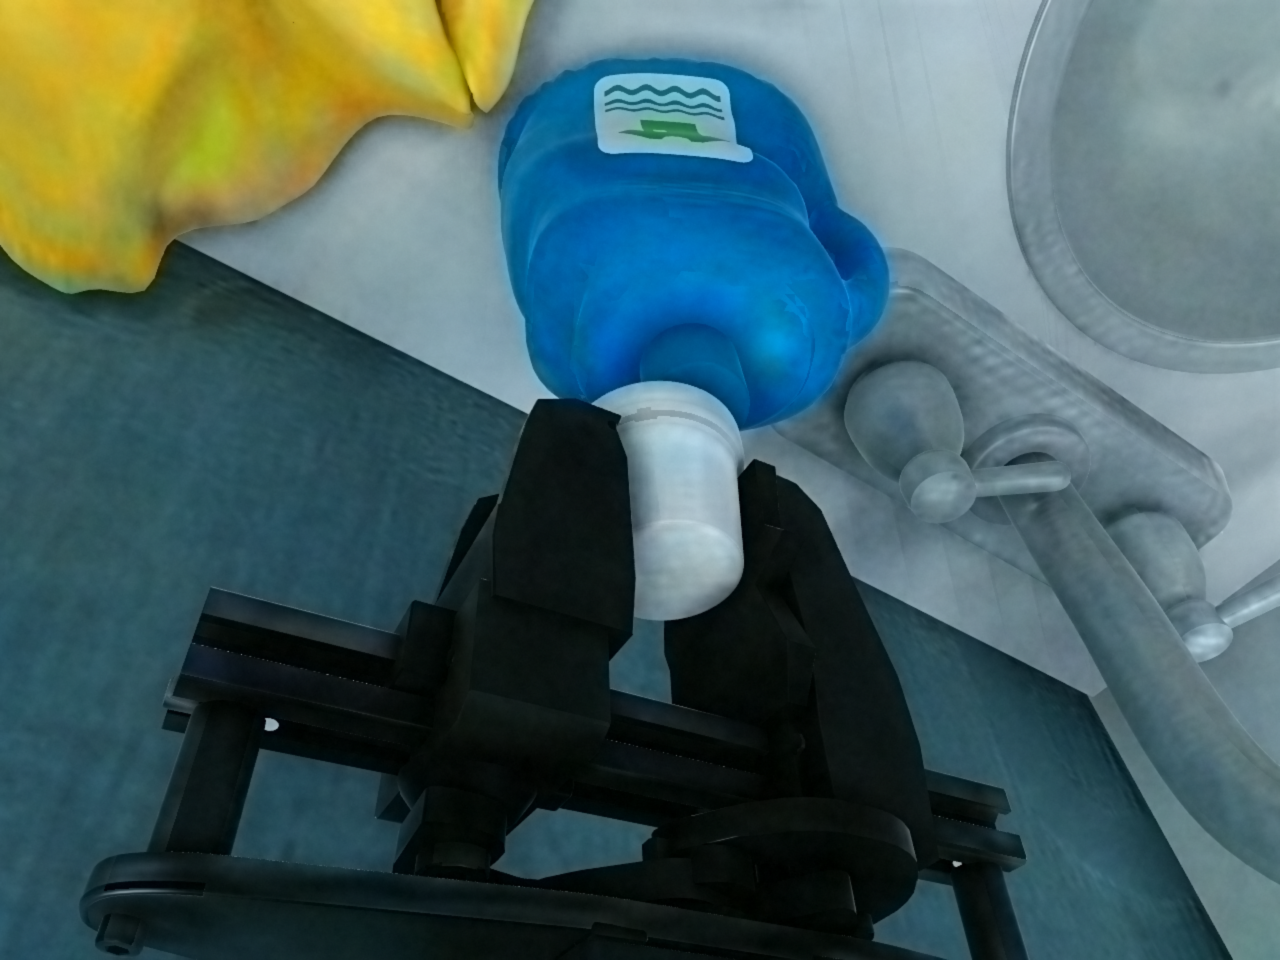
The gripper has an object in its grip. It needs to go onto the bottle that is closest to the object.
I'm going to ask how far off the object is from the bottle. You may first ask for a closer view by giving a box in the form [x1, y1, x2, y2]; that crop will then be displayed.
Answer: [490, 230, 890, 630]
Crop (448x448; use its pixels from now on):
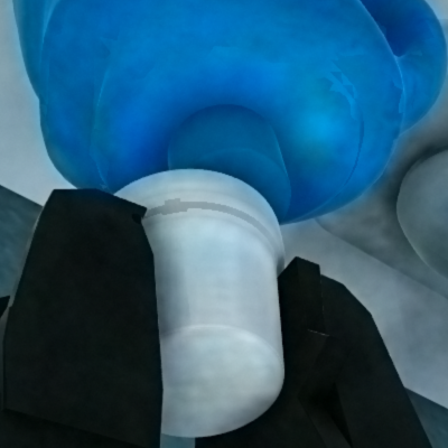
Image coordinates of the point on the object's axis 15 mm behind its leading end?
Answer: [193, 329]
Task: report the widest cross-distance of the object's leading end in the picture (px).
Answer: 195
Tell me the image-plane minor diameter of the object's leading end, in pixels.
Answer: 145
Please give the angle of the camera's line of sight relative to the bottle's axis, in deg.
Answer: 33
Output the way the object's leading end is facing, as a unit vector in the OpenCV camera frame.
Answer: [-0.08, -0.69, 0.72]
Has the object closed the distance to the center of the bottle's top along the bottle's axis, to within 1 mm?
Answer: no
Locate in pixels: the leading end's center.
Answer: [182, 244]
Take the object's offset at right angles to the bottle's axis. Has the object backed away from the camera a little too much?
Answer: Yes
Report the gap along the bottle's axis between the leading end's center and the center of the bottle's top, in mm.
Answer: 4.8
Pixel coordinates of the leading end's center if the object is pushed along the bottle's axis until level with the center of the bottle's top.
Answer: [180, 223]
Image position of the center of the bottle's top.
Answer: [232, 201]
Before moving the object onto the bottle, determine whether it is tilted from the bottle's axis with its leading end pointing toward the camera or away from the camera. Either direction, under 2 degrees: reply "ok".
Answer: toward
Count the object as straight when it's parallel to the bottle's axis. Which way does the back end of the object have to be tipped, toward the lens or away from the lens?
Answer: Toward the lens
